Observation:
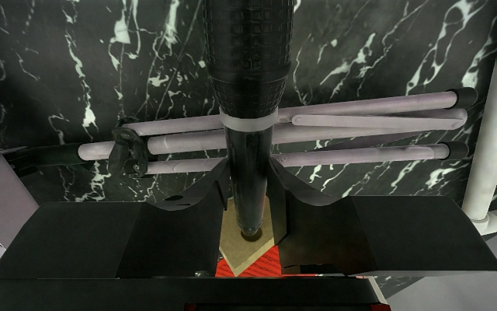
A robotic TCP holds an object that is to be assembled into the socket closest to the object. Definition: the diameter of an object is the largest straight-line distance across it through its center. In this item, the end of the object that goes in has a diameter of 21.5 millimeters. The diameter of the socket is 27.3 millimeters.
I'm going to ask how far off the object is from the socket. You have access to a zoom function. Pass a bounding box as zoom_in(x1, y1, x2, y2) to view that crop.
zoom_in(200, 180, 300, 280)
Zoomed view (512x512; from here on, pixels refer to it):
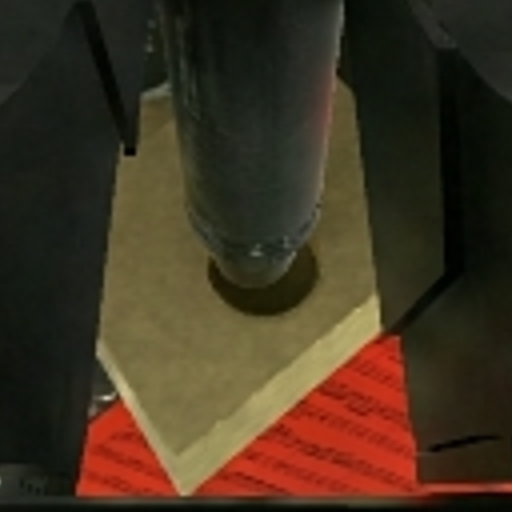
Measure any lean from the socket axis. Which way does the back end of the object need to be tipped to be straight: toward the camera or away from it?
The back end needs to be tipped toward the camera.
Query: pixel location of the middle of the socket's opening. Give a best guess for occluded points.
(262, 256)
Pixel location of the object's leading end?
(253, 253)
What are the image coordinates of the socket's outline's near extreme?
(262, 317)
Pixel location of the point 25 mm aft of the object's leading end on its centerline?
(252, 195)
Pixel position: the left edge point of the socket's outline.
(204, 256)
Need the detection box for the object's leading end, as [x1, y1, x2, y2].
[214, 217, 291, 291]
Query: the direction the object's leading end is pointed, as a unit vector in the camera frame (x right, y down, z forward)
[0.01, 0.76, 0.65]
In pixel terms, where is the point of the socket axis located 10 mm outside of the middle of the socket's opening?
(263, 238)
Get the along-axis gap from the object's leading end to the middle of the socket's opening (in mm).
1.6
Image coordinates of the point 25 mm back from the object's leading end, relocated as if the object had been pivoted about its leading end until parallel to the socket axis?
(252, 204)
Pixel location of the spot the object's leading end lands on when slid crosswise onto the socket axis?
(263, 253)
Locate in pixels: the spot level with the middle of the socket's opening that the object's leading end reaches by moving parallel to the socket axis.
(253, 256)
